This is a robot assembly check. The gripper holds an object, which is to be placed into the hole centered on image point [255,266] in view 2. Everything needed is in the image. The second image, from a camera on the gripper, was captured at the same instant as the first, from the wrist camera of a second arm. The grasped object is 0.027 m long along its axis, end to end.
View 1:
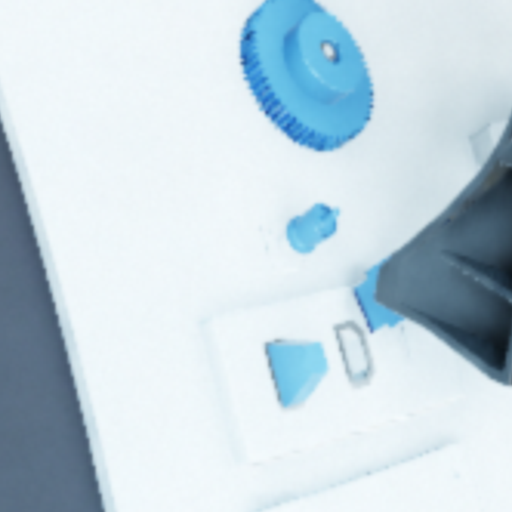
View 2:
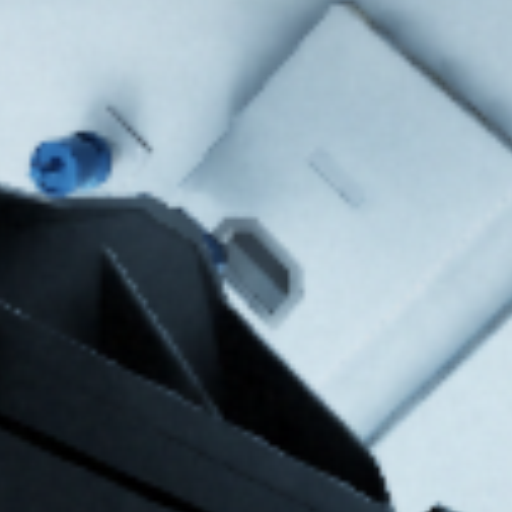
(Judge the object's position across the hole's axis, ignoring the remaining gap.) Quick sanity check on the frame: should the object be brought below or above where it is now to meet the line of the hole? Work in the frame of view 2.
Below
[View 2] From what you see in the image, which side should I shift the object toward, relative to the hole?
The right
